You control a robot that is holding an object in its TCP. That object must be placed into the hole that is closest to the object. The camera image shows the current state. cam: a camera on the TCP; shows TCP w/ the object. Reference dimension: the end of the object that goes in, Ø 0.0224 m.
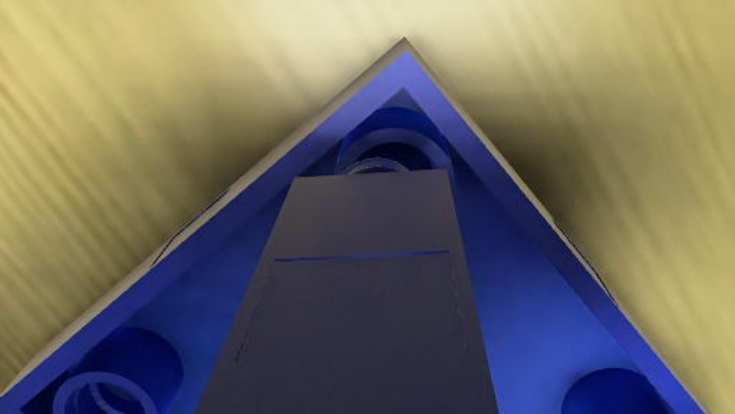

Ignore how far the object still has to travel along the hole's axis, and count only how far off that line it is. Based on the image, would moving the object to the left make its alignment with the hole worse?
Yes

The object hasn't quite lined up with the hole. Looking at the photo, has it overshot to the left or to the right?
It has overshot to the left.

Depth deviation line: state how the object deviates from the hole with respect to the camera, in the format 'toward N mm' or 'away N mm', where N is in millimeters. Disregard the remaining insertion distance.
toward 2.5 mm

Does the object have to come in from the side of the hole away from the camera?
No

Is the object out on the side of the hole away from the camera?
No
